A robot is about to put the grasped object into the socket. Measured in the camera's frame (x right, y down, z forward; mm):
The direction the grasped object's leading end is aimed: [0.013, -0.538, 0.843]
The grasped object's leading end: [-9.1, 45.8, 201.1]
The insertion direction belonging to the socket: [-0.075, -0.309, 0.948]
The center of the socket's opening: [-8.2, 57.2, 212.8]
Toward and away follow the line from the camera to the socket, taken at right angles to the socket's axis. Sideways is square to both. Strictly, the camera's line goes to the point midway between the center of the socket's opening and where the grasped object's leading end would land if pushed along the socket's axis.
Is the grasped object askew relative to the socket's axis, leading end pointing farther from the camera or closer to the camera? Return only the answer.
Closer
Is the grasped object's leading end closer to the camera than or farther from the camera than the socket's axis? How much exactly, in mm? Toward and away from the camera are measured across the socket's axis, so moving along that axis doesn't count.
14.5 mm closer
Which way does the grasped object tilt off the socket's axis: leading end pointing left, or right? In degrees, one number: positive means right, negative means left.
5.5
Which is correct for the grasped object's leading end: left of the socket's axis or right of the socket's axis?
Left
